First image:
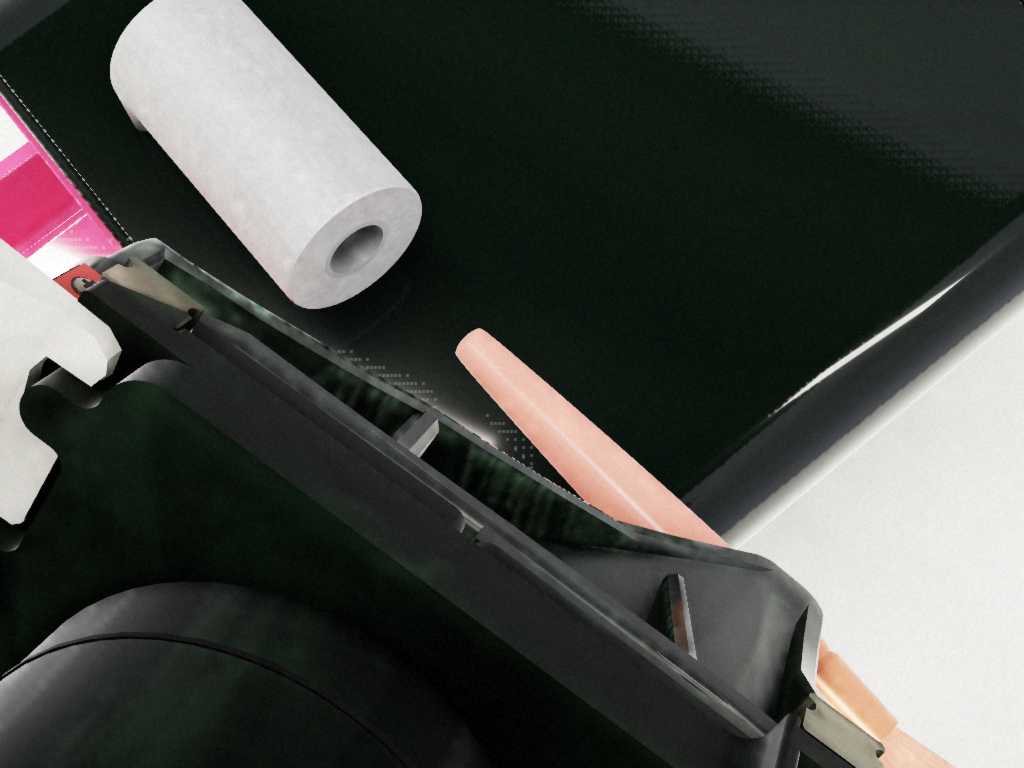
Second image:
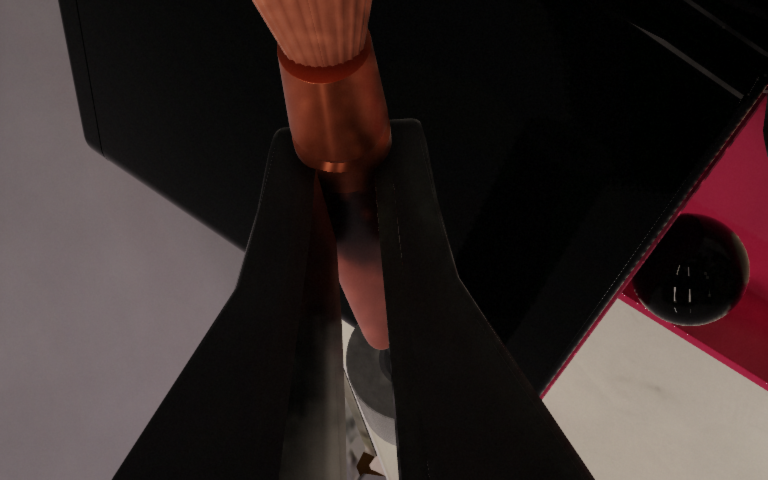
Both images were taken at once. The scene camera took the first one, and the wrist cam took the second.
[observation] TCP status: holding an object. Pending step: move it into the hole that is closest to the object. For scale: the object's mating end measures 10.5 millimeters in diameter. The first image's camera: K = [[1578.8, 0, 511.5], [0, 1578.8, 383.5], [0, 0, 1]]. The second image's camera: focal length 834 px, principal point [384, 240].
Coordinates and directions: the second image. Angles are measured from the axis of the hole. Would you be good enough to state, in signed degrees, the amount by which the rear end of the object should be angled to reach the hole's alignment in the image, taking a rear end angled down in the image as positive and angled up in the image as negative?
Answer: +5°
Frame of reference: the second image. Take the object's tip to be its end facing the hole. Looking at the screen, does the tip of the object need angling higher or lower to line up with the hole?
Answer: Higher
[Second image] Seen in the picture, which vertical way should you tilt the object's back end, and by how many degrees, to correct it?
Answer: Down, 5°
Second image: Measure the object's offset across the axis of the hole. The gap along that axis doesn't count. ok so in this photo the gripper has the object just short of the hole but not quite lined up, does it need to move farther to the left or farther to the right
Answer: farther to the right
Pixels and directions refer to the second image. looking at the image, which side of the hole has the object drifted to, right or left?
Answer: left
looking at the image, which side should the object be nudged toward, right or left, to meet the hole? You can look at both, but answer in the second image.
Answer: right
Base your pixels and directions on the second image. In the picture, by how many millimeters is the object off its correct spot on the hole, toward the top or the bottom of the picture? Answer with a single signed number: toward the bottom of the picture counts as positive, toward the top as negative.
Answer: +1.4 mm
